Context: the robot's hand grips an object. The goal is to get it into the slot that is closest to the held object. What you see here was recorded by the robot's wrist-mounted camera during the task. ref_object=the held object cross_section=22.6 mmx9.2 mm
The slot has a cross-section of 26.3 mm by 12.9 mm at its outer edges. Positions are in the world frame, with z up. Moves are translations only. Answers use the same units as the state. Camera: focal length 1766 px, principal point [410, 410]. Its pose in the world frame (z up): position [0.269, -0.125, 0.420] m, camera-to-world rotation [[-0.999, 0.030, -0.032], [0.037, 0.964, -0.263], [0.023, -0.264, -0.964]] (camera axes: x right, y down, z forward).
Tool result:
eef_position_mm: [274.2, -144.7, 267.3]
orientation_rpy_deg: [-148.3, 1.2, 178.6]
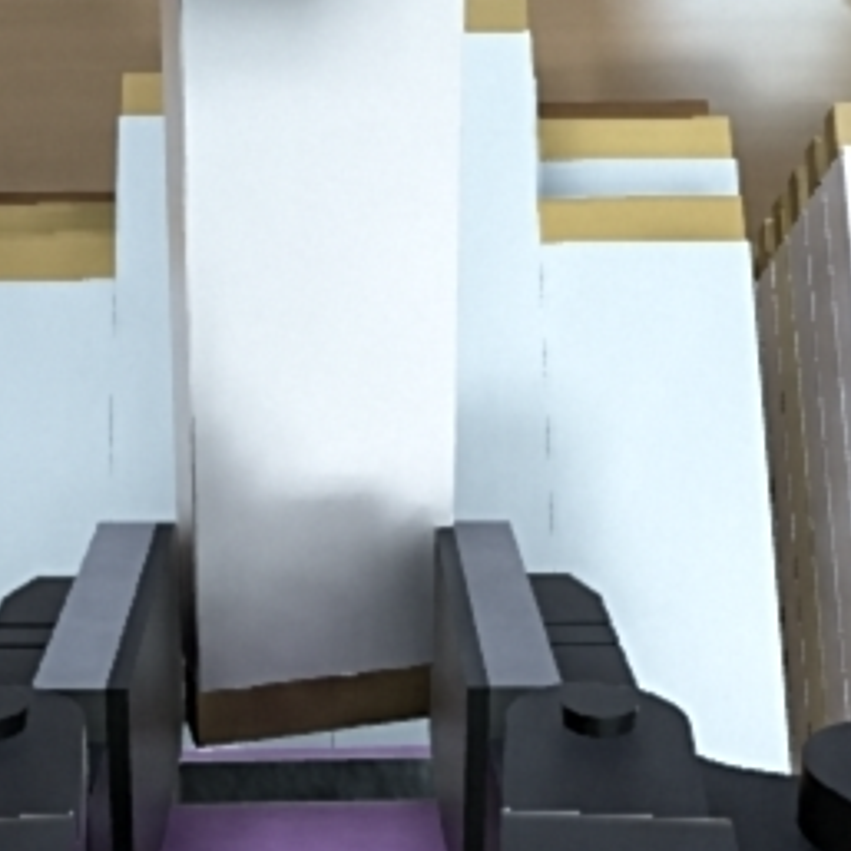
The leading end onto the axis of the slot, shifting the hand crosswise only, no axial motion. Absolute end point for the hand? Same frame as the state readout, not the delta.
[274.0, -144.8, 267.1]
